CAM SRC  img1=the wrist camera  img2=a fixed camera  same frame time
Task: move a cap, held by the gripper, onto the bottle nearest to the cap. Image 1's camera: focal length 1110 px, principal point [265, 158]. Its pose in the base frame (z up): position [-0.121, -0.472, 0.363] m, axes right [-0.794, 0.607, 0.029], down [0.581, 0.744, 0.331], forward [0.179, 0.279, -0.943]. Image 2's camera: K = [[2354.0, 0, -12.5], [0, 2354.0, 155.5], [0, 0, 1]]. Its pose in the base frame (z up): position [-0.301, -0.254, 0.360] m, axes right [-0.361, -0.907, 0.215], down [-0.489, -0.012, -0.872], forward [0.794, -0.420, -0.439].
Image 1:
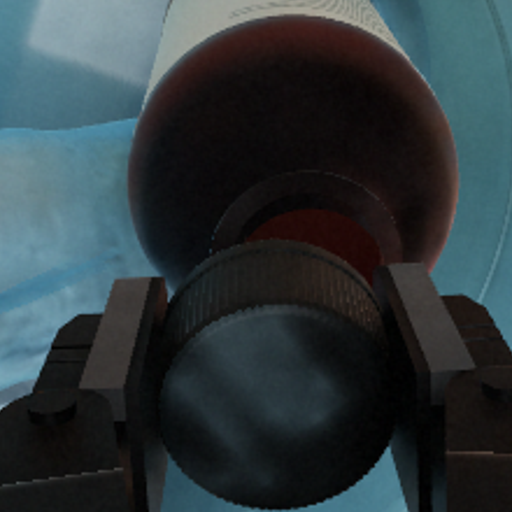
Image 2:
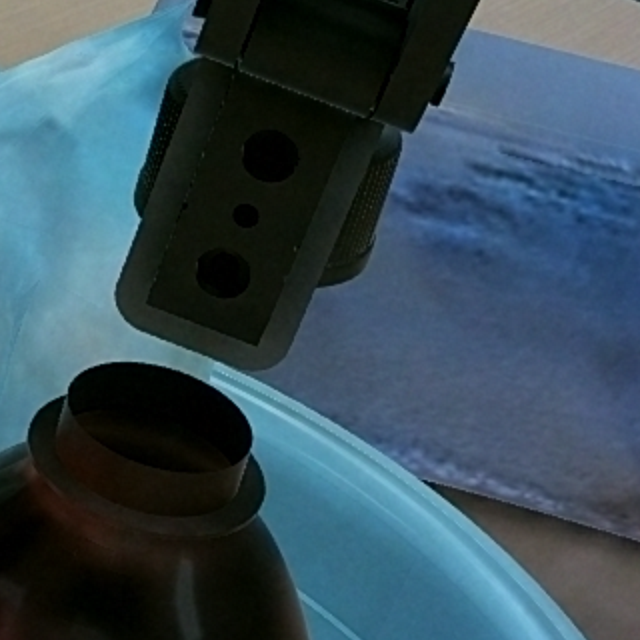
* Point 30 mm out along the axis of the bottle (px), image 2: [205, 262]
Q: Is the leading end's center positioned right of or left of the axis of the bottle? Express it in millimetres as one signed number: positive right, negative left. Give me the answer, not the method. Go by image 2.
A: 4
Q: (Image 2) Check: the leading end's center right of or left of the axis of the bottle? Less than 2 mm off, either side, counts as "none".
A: Right
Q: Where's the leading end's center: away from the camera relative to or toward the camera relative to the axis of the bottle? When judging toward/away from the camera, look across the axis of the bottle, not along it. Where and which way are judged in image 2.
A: Away
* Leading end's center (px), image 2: [250, 225]
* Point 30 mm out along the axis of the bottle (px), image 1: [319, 352]
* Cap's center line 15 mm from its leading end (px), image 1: [277, 401]
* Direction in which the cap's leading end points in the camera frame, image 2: [-0.21, 0.88, 0.43]
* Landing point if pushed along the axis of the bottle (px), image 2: [184, 442]
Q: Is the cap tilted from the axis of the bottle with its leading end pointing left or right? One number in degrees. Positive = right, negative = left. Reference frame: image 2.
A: 0.3
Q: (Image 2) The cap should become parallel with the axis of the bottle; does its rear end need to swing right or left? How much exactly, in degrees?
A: Right, 0.3°
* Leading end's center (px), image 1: [273, 342]
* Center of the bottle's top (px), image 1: [306, 263]
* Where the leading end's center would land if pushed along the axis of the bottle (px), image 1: [266, 242]
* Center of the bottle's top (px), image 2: [147, 458]
